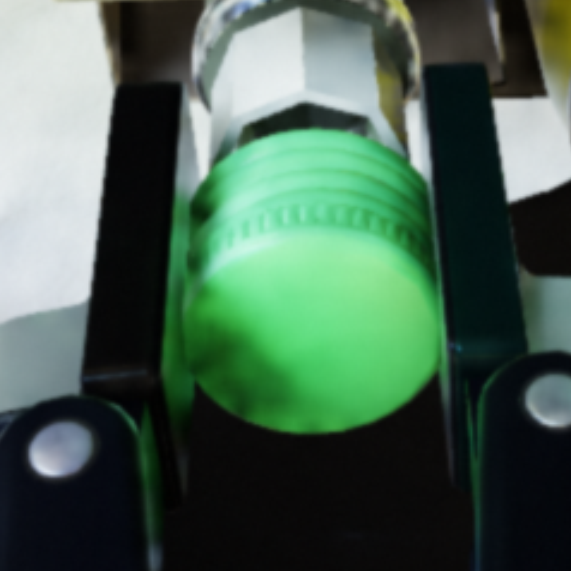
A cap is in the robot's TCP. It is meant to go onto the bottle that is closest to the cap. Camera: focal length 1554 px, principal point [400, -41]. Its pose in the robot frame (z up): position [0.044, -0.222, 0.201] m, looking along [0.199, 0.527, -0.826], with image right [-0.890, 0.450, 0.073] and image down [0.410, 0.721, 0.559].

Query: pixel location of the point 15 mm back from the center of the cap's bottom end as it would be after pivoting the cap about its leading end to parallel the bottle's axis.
[317, 336]
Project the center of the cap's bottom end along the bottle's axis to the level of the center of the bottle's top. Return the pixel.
[312, 196]
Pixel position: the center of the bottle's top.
[310, 166]
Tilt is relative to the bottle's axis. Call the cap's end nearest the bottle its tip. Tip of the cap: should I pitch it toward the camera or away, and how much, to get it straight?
Toward, 5°
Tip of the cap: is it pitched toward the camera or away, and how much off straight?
Away, 5°
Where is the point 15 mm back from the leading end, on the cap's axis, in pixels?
[315, 325]
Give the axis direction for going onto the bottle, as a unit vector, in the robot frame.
[0.00, 0.00, -1.00]
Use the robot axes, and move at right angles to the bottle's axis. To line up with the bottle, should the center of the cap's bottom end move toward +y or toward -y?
-y
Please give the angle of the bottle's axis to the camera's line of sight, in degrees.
42°
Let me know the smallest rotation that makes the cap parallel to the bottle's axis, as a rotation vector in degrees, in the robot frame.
[-5, 2, 0]
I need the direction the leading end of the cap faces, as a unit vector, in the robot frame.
[0.03, 0.09, -1.00]
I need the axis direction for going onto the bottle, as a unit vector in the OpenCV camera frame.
[-0.07, -0.56, 0.83]
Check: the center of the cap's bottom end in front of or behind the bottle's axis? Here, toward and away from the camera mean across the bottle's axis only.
Behind
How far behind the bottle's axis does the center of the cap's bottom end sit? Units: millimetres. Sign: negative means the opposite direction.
+4.1
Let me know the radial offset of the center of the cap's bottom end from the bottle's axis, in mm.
4.1 mm
